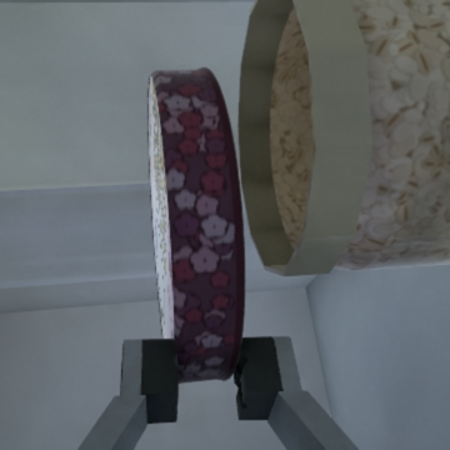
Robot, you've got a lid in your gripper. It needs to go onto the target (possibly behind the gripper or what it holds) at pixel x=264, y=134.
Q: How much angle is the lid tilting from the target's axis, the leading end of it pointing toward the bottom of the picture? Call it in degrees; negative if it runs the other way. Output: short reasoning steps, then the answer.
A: Leading end at (211, 224)
10 mm back along its center line: (182, 226)
If it were straight, that would be at (182, 225)
The difference has a component of 0.3 px toward the bottom of the picture
At about 2.92 px/mm, that's 0.3 / 2.92 = 0.1 mm
Its rear end leans asin(0.1 / 10) = 1° that way, so its leading end points toward the top of the picture
Answer: -1

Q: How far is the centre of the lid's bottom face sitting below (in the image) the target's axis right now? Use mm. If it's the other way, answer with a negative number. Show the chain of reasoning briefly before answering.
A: Leading end at (211, 224), target at (264, 134)
Gap along the axis ≈ 18.2 mm
Pushed straight on, it lands at (263, 221)
Its miss has a component of 86.4 px toward the bottom of the picture
Scale that way ≈ 2.95 px/mm
Offset = 86.4 / 2.95 = 29.3 mm
Answer: +29.3

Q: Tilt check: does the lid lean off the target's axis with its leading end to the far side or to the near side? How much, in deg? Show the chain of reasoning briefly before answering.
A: If it were straight, the lid would be seen about 81° from end-on
It's seen about 81° from end-on
Its rear end leans 81 - 81 = 0°
Answer: 0 degrees

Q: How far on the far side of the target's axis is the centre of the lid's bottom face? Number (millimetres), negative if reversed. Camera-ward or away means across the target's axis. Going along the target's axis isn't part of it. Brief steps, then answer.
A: Leading end at (211, 224), target at (264, 134)
Gap along the axis ≈ 18.2 mm
Pushed straight on, it lands at (263, 221)
Its miss has a component of 4.7 px to the far side
Scale that way ≈ 0.75 px/mm
Offset = 4.7 / 0.75 = 6.3 mm
Answer: +6.3
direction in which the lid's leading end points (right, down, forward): [0.99, -0.07, 0.15]
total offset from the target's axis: 30.0 mm
